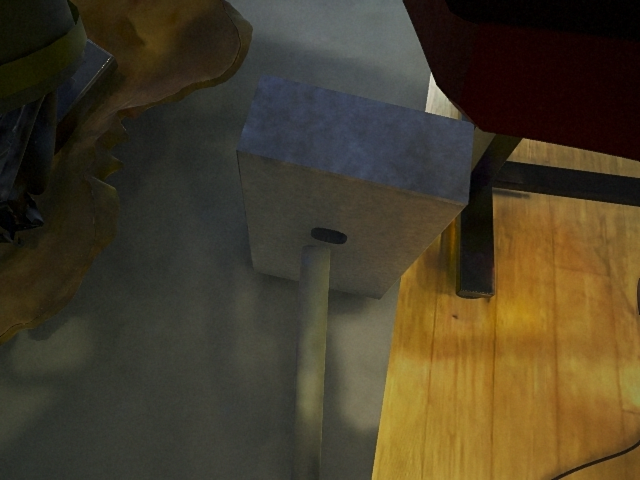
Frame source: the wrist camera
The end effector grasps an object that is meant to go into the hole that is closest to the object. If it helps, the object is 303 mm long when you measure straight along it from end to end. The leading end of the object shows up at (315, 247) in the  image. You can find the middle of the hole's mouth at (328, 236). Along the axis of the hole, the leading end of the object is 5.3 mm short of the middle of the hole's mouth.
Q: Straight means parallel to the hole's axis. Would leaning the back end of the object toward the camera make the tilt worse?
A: No

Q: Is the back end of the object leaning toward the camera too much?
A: No

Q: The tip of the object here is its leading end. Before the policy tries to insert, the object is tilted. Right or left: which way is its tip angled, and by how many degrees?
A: Left, 10 degrees

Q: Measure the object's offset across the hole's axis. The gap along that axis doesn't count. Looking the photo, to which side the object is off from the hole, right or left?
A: Left

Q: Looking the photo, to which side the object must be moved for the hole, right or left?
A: Right

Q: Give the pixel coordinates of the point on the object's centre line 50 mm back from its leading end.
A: (308, 391)

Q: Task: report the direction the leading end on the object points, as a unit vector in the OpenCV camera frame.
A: [0.05, -0.98, 0.20]

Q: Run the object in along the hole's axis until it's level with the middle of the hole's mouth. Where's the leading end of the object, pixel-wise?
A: (318, 234)
